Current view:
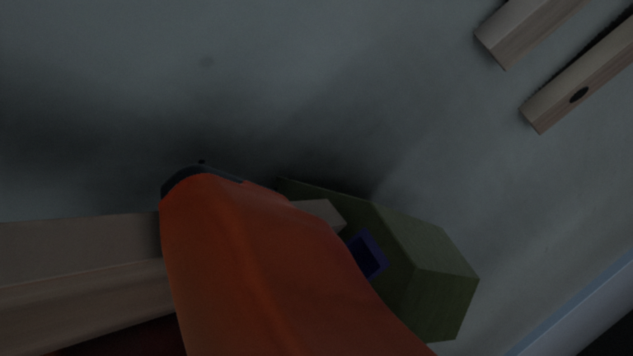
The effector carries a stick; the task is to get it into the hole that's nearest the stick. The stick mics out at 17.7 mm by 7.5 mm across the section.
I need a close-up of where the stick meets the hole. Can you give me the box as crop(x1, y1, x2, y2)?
crop(230, 106, 480, 356)
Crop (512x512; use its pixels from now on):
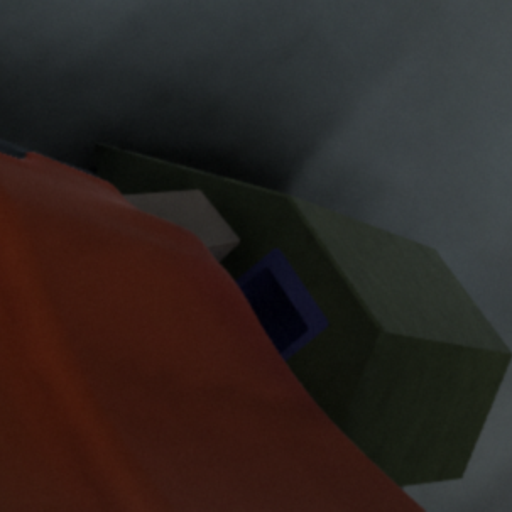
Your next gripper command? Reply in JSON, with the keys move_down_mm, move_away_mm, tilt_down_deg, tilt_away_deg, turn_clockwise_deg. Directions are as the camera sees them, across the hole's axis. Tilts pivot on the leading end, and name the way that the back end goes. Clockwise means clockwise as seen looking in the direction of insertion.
{"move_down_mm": 7.7, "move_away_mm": -6.4, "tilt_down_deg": -10, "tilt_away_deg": 7, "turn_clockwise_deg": 2}
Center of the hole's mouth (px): [223, 350]
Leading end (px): [164, 267]
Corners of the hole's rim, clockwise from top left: [141, 369], [267, 265], [310, 330], [179, 434]
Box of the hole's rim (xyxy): [141, 265, 310, 434]
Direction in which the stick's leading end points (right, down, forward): [0.40, 0.00, 0.91]
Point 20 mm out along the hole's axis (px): [125, 340]
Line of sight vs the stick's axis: 25°
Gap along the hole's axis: 4.0 mm
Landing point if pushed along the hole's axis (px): [182, 271]
